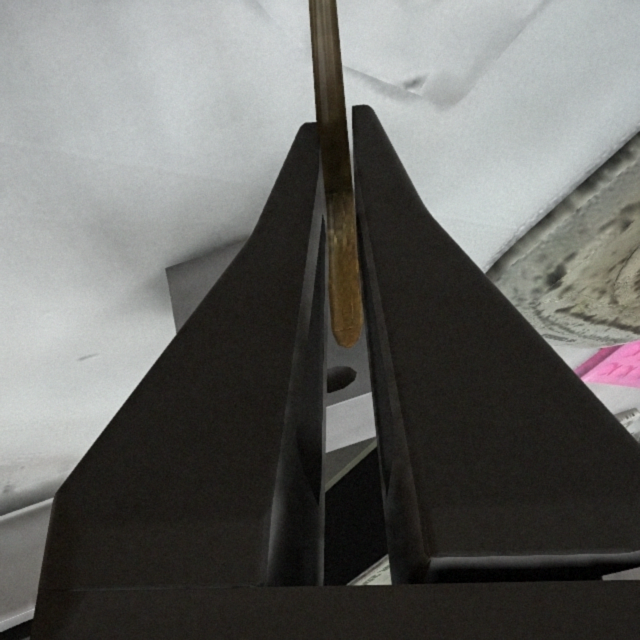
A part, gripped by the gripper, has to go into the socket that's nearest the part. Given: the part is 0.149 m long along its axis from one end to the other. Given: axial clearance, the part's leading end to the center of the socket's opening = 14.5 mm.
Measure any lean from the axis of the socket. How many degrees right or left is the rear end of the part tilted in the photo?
5.4° right.
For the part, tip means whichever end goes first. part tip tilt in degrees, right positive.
-5.4
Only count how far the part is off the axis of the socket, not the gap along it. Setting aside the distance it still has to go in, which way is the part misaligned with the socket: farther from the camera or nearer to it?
Farther
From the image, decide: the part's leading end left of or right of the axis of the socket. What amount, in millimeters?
right, 6.5 mm
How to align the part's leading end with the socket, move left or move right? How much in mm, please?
left, 6.5 mm
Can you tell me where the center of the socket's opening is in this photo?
[333, 379]
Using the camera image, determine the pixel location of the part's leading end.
[348, 345]
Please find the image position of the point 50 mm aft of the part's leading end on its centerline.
[338, 214]
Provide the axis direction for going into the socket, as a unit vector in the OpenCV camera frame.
[0.17, 0.52, 0.84]
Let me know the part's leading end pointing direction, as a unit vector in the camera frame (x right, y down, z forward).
[0.08, 0.53, 0.84]
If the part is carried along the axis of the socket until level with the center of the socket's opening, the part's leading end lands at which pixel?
[355, 370]
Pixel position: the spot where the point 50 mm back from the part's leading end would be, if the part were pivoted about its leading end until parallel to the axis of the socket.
[313, 218]
